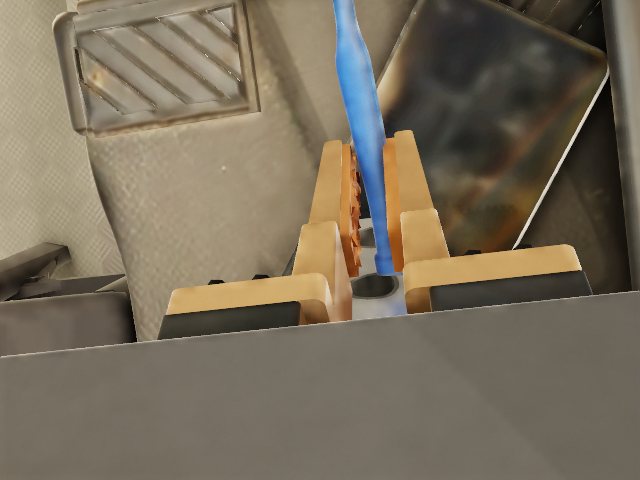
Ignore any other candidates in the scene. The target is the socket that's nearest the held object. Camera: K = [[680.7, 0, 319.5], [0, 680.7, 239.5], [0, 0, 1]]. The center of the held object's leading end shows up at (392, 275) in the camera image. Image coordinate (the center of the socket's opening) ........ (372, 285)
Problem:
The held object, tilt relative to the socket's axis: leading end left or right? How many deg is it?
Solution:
right, 1 deg
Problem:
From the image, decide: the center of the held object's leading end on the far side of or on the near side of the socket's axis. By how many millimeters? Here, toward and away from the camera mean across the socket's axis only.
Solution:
near side, 2.5 mm
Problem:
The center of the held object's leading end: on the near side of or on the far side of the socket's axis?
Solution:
near side
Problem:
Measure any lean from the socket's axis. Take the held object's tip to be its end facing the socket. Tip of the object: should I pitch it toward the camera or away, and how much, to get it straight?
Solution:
Toward, 5°
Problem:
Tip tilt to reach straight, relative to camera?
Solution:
5° toward the camera.
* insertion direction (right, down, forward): [0.19, 0.78, 0.60]
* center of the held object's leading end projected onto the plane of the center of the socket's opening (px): (394, 287)
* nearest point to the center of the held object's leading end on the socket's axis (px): (370, 273)
